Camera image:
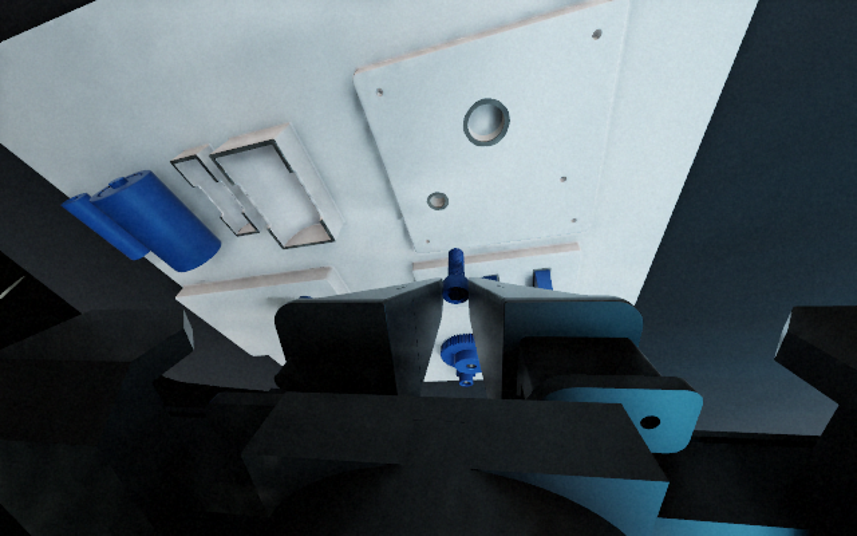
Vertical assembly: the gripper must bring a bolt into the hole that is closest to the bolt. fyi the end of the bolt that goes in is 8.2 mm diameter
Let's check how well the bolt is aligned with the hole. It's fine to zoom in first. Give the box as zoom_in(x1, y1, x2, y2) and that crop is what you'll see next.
zoom_in(370, 160, 540, 330)
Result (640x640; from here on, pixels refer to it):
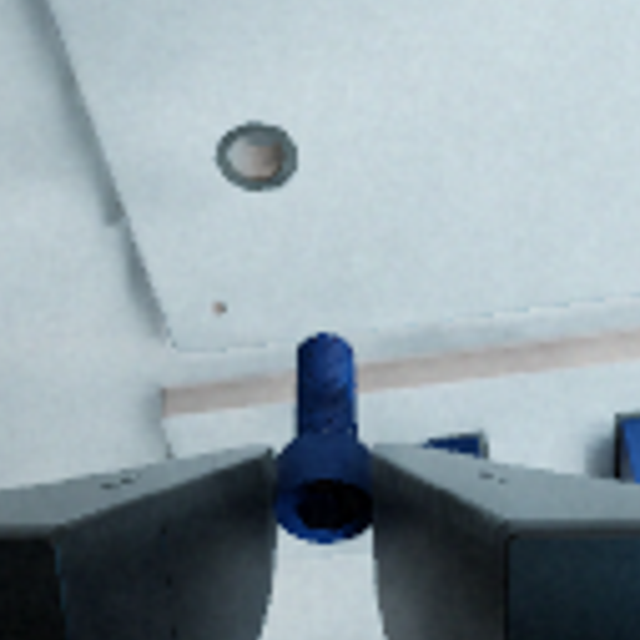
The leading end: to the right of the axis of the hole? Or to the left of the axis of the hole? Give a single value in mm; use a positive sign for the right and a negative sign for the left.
11
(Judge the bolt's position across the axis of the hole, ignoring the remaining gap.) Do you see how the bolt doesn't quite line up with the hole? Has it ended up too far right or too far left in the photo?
It's ended up too far right.
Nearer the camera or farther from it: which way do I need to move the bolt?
Nearer the camera.
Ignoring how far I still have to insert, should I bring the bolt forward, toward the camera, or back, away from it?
I should bring it forward.
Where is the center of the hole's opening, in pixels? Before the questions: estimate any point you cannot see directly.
(256,157)
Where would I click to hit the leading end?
(325,354)
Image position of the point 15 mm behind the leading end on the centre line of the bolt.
(325,432)
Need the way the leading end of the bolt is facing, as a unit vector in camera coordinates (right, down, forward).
[0.07, -0.71, 0.70]
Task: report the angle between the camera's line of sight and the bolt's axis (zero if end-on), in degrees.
42
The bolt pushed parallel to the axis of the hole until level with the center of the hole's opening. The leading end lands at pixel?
(326,205)
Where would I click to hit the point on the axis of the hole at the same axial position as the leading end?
(244,304)
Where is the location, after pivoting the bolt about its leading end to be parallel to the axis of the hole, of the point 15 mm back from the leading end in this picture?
(325,433)
